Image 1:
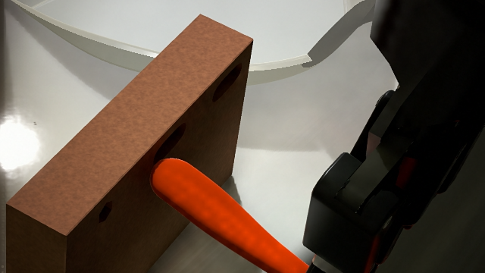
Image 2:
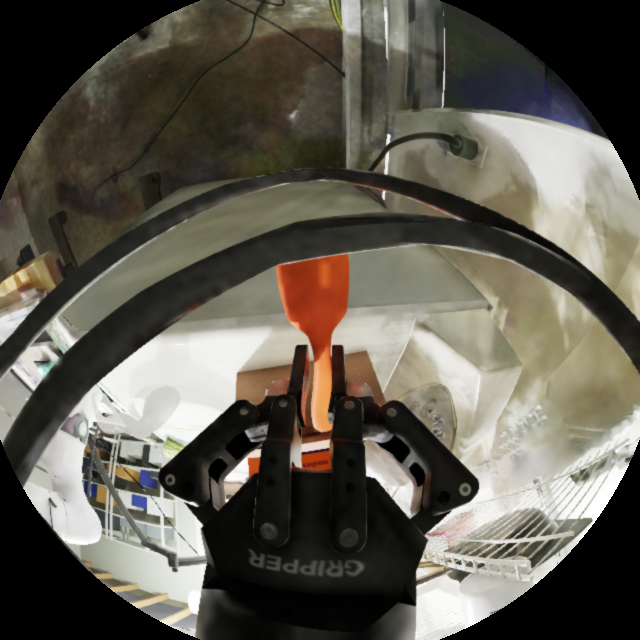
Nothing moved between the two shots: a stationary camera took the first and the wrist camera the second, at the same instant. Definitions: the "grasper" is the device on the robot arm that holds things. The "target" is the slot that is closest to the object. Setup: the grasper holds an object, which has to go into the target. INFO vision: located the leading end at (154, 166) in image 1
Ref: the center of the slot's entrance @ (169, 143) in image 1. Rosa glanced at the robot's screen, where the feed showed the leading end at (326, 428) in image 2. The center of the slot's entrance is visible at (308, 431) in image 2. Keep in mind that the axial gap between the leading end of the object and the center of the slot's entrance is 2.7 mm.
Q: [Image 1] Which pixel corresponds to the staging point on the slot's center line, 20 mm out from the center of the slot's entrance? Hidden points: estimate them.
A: (208, 163)
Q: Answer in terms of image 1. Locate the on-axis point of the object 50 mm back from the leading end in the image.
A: (248, 233)
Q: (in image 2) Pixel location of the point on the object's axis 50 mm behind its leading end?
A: (323, 396)
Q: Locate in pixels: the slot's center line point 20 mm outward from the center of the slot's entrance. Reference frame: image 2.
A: (306, 424)
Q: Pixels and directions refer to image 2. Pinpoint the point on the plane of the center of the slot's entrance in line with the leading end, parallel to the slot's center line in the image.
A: (326, 429)
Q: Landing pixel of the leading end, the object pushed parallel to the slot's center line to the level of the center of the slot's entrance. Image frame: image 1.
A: (149, 164)
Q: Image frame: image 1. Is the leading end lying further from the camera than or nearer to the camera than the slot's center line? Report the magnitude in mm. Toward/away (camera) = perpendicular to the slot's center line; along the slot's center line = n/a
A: Nearer, 11 mm
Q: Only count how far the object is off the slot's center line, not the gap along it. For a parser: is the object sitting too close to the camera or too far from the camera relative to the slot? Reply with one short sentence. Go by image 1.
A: It is too close to the camera.
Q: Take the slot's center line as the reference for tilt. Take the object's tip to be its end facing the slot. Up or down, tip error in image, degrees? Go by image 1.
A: Up 8°
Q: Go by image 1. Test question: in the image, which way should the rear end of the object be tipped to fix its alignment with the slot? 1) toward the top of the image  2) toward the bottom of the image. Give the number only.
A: 1
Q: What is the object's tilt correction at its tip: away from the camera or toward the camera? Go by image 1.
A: The tip needs 6° away from the camera.
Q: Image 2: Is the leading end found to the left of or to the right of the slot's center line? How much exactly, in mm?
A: Right, 16 mm
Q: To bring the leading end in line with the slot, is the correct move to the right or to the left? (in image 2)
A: Left
